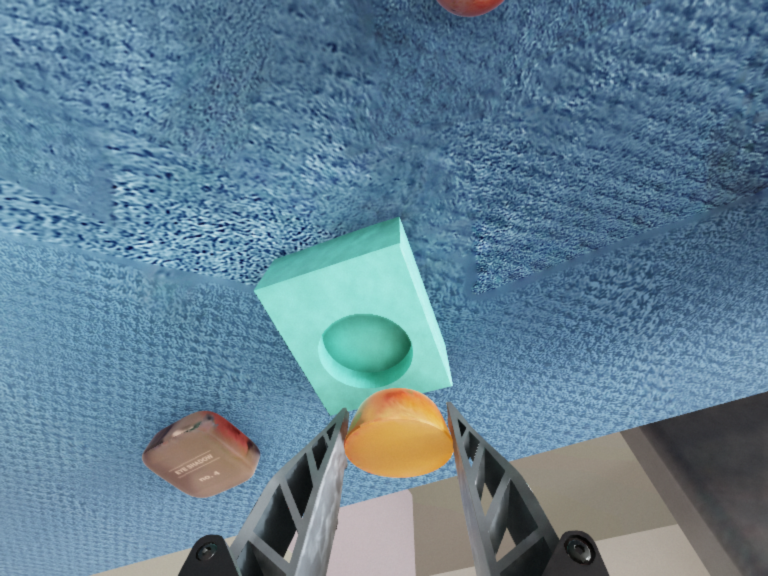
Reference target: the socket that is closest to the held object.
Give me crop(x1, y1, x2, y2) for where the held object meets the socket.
crop(270, 230, 550, 510)
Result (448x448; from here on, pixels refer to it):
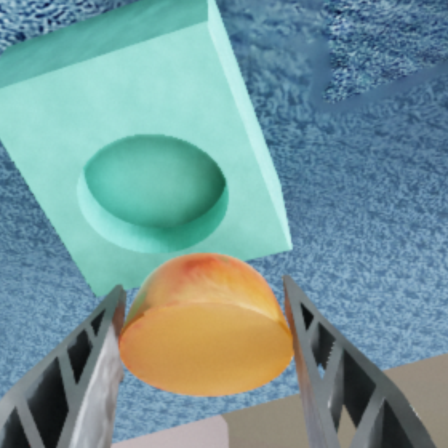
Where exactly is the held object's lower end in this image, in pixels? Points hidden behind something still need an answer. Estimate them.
[204, 290]
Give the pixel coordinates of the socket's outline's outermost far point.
[152, 253]
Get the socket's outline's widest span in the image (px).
151
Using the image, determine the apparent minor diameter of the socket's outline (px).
118
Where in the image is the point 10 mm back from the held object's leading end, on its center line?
[205, 326]
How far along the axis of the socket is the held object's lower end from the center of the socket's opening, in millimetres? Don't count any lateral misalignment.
13 mm
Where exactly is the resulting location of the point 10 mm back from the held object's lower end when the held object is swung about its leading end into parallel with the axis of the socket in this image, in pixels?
[205, 323]
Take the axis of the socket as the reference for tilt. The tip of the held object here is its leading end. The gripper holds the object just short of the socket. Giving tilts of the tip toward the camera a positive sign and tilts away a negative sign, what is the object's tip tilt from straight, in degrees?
+7°
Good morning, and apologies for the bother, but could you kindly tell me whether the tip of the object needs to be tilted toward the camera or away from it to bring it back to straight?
Away
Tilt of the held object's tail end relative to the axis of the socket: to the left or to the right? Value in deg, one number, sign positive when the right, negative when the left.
0
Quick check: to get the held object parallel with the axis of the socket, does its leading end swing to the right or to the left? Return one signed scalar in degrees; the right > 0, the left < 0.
0
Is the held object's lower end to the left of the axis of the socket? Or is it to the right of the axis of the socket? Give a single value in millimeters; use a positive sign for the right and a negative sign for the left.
14
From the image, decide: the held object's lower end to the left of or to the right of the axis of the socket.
right
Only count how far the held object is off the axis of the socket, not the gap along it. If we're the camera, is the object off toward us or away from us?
away from us
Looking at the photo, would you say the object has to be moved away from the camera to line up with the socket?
No
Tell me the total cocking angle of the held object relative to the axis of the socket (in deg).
7
